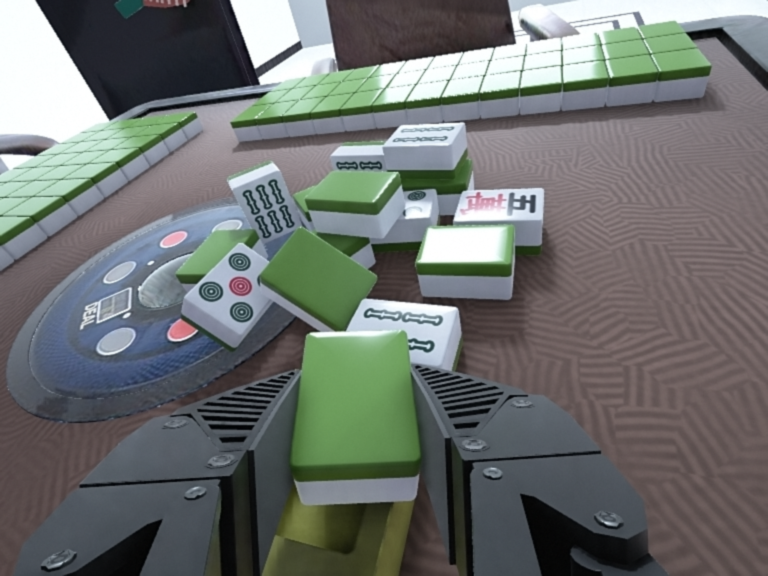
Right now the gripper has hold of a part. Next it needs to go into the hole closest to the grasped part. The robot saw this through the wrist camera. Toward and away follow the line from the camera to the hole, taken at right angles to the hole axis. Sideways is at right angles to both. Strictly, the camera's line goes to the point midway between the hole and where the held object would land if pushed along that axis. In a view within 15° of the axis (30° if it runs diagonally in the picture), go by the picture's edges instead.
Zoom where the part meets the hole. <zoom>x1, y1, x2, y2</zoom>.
<zoom>100, 186, 490, 576</zoom>
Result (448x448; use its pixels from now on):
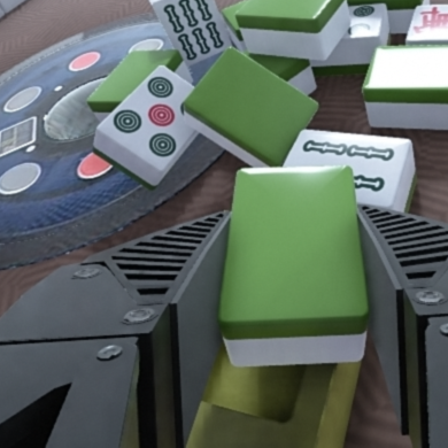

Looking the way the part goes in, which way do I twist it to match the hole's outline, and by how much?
Clockwise, 18°

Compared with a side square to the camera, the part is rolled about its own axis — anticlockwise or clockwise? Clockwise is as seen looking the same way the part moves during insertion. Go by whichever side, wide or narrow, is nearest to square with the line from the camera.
clockwise

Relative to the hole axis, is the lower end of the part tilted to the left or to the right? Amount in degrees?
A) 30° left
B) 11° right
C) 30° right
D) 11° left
D

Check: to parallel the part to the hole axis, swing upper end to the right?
no

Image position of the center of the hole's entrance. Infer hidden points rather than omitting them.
[261, 317]

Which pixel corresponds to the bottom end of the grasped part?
[297, 280]

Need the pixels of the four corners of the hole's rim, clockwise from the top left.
[240, 240], [338, 253], [289, 425], [171, 392]

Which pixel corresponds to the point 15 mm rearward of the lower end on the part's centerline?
[295, 252]

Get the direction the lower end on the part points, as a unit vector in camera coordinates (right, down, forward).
[0.00, 0.76, 0.65]

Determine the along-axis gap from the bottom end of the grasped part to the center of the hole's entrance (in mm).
7.0

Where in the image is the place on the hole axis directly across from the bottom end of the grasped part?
[254, 306]

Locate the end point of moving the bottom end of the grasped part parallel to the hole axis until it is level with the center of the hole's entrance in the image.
[303, 292]
